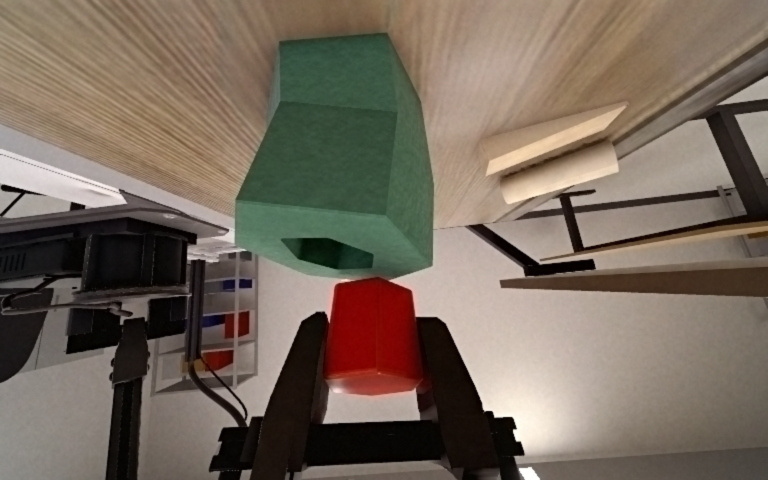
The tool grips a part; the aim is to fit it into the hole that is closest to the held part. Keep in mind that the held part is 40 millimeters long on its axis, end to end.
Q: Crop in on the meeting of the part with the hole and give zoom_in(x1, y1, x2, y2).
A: zoom_in(210, 140, 520, 450)
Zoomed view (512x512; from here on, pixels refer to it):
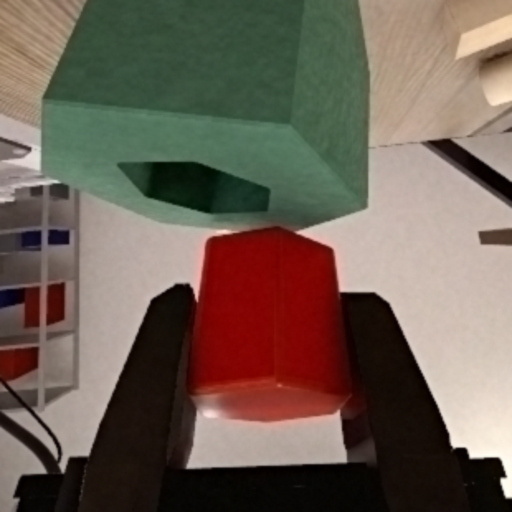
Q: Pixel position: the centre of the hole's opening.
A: [202, 192]
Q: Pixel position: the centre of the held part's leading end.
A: [271, 260]
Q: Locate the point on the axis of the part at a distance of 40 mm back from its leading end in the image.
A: [271, 406]
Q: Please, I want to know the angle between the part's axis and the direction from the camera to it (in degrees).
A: 60°
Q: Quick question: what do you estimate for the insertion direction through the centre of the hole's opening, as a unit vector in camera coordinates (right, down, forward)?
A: [0.10, -0.90, 0.42]
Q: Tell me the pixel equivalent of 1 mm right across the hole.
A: 3.6
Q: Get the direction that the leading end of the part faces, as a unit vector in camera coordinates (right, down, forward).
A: [-0.03, -0.73, 0.69]
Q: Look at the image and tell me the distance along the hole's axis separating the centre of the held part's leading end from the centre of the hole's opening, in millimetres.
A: 12.8 mm
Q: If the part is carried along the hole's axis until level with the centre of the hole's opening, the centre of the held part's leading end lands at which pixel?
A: [276, 221]
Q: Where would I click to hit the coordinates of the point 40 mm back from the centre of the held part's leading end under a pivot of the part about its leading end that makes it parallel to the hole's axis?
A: [253, 407]
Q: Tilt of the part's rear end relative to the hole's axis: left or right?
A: right
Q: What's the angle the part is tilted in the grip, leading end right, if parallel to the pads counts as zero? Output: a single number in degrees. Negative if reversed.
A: 0
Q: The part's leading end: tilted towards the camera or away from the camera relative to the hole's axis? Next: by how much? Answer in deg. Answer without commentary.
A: away, 19°
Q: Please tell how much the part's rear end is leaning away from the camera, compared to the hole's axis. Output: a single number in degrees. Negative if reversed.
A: -19
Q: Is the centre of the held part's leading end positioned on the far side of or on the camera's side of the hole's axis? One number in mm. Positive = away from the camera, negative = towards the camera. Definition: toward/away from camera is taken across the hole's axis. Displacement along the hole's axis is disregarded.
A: +17.8
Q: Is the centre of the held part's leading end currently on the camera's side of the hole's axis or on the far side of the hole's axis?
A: far side
